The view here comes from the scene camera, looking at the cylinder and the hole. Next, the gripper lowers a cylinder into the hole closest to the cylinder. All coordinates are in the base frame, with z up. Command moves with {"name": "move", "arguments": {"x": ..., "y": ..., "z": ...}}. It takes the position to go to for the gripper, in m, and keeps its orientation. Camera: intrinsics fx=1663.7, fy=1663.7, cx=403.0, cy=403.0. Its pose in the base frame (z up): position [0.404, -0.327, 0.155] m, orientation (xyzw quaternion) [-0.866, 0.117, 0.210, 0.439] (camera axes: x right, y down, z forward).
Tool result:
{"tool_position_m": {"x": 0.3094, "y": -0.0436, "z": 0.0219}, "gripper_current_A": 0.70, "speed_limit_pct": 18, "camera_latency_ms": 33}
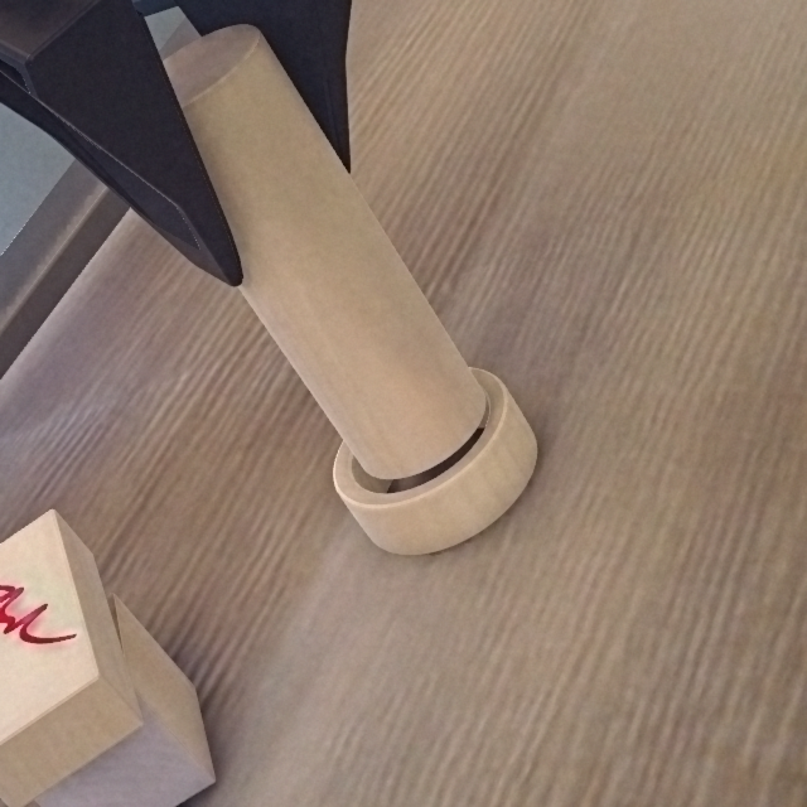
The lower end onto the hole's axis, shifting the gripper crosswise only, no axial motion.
{"name": "move", "arguments": {"x": 0.3073, "y": -0.0421, "z": 0.0219}}

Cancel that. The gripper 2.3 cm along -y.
{"name": "move", "arguments": {"x": 0.3094, "y": -0.0666, "z": 0.0219}}
